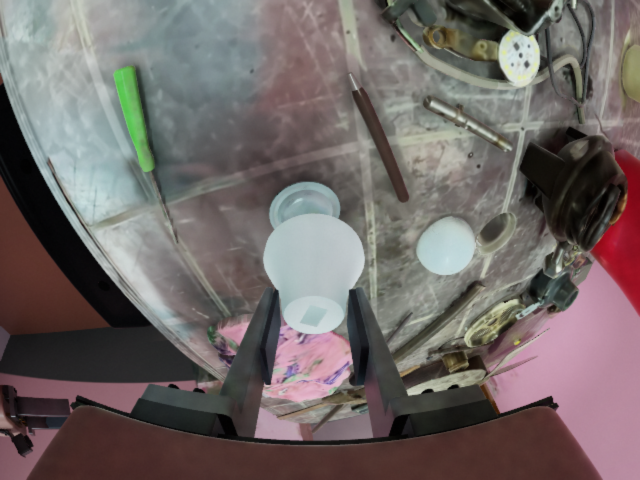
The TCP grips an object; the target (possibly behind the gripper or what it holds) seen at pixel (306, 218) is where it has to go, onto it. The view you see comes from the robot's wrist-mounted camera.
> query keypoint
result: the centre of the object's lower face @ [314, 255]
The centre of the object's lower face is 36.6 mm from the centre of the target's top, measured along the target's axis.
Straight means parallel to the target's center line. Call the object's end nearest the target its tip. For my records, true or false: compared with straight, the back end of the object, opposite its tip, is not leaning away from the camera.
True
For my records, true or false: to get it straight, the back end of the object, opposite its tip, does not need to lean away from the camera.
False
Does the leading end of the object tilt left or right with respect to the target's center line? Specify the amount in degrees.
right, 8°
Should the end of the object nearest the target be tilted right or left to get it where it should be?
left
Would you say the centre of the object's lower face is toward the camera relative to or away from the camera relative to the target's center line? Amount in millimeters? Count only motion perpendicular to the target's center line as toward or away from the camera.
away, 0.6 mm
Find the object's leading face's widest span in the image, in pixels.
97 px
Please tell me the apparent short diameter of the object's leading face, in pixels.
77 px
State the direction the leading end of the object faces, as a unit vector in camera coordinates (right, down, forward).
[-0.01, -0.57, 0.82]
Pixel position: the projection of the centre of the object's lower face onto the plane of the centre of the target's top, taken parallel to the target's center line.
[305, 219]
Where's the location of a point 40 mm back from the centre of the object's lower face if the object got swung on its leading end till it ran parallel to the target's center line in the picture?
[327, 309]
